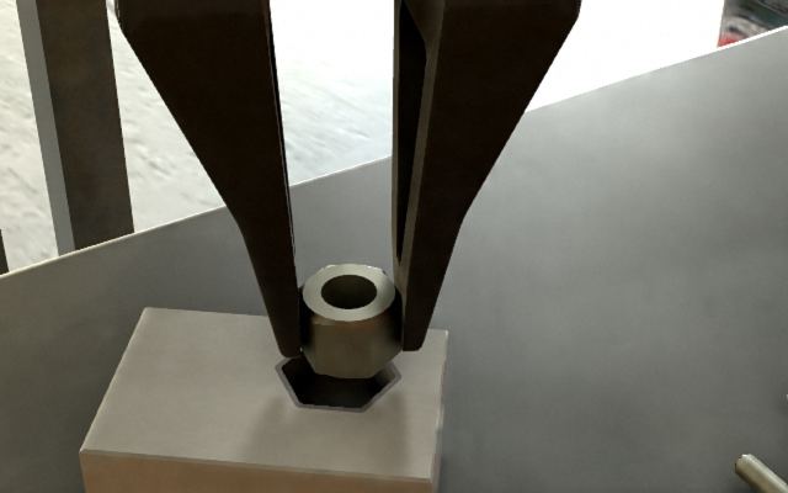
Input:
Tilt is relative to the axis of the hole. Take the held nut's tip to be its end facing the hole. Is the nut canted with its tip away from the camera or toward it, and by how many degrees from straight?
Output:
Tip away from the camera, 2°

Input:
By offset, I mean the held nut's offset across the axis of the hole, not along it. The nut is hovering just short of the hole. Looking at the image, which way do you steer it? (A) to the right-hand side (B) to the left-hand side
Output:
B

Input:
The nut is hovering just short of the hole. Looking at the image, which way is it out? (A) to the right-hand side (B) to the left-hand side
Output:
A

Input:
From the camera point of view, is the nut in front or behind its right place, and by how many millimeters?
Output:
Behind, 1 mm
